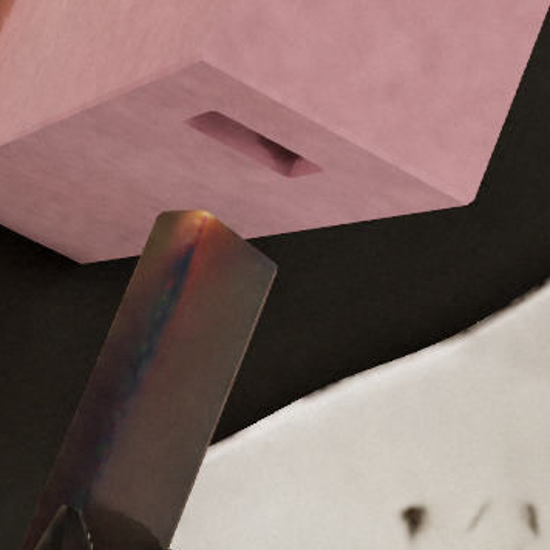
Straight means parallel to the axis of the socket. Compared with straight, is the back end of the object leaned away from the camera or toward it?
Toward the camera

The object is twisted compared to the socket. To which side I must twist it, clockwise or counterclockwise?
Counterclockwise

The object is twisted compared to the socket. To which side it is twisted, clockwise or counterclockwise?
Clockwise

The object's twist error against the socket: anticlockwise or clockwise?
The twist error is clockwise.

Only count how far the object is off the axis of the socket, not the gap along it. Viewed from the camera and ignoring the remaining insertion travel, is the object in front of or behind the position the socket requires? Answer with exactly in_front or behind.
behind
